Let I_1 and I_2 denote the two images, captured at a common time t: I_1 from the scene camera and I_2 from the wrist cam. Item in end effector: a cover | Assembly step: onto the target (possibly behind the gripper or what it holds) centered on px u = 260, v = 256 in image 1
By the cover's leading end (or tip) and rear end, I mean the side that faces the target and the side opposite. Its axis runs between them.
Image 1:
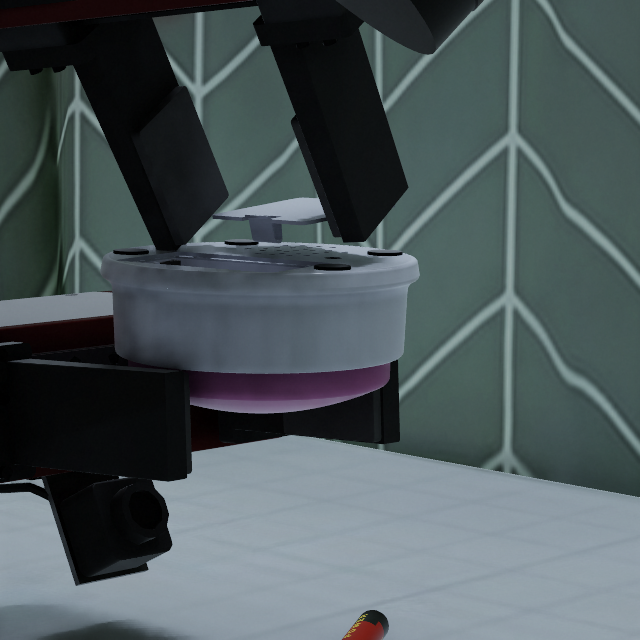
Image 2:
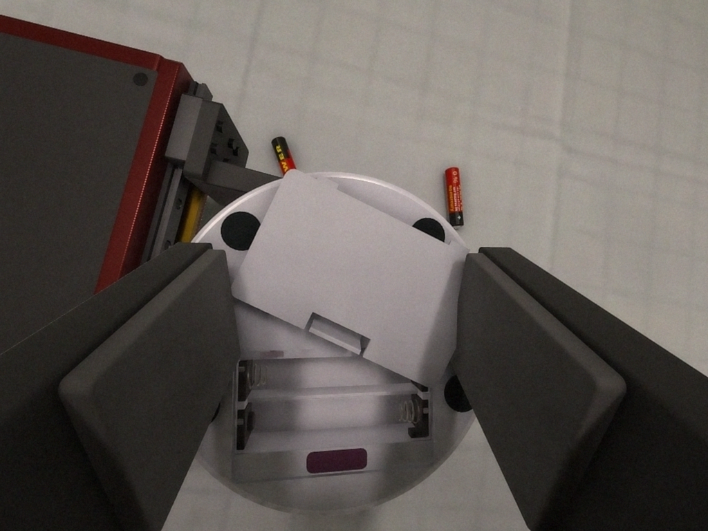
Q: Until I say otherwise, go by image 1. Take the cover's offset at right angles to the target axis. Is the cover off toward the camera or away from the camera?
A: away from the camera
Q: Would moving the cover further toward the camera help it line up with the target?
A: Yes
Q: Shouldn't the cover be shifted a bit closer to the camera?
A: Yes
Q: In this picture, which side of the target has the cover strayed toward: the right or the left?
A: It has strayed toward the right.
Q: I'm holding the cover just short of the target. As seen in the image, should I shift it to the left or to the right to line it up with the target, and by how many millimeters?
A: To the left, 2 mm
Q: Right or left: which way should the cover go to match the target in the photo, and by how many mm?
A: Left, 2 mm
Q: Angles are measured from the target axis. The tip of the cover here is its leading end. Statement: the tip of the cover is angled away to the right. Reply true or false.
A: true
